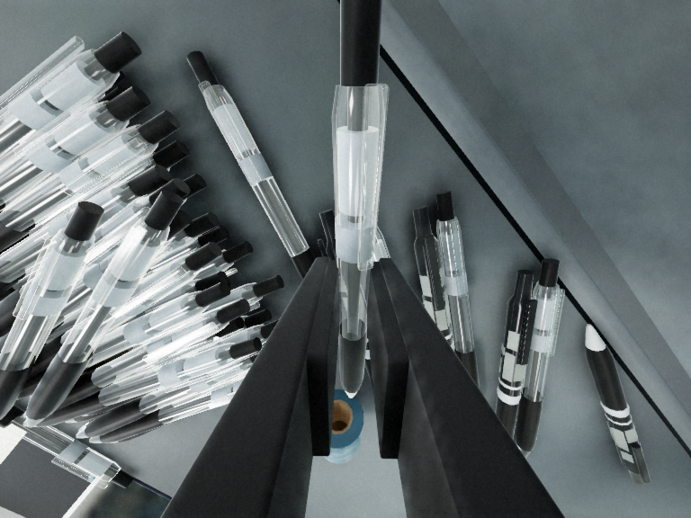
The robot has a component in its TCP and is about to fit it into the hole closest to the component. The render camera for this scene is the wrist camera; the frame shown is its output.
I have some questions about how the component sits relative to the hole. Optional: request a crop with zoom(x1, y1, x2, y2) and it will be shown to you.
zoom(300, 340, 400, 440)
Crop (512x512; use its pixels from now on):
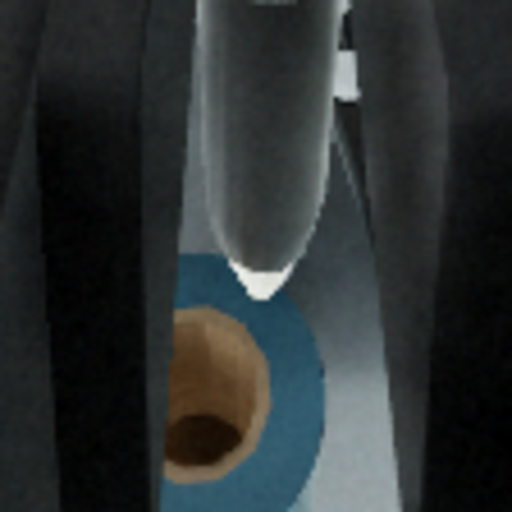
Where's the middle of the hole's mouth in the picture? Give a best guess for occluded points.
(194, 391)
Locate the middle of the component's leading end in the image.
(261, 287)
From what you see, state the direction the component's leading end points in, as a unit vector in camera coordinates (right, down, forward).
[0.00, 0.78, 0.62]
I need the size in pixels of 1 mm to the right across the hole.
10.4
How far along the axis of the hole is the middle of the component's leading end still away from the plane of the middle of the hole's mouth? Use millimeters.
1.8 mm
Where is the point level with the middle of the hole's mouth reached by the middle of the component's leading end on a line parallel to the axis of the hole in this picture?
(261, 294)
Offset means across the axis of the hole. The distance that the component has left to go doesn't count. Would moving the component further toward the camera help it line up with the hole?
Yes
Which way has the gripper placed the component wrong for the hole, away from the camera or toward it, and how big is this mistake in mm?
Away from the camera, 8.4 mm.
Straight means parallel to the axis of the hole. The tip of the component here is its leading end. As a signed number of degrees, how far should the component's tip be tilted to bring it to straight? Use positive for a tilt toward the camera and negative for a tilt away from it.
-2°
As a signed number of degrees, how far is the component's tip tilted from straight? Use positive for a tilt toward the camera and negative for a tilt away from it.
+2°
